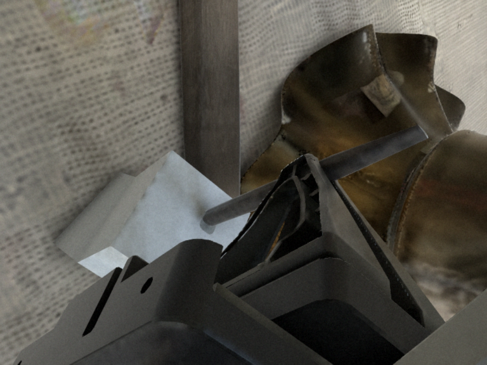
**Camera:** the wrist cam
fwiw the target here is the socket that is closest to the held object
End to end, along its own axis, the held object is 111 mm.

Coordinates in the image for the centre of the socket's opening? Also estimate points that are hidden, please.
(208,224)
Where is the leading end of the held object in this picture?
(208,218)
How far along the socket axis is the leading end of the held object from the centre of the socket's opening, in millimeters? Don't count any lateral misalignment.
2.7 mm
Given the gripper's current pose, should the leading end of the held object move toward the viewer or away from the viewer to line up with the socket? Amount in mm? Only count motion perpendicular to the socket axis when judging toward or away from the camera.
0.3 mm away
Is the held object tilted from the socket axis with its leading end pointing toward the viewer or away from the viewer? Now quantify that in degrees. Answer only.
0 degrees
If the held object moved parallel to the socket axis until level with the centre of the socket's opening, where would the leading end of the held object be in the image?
(205,219)
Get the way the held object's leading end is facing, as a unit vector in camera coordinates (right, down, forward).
[-0.60, 0.28, 0.75]
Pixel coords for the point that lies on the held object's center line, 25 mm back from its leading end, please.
(239,205)
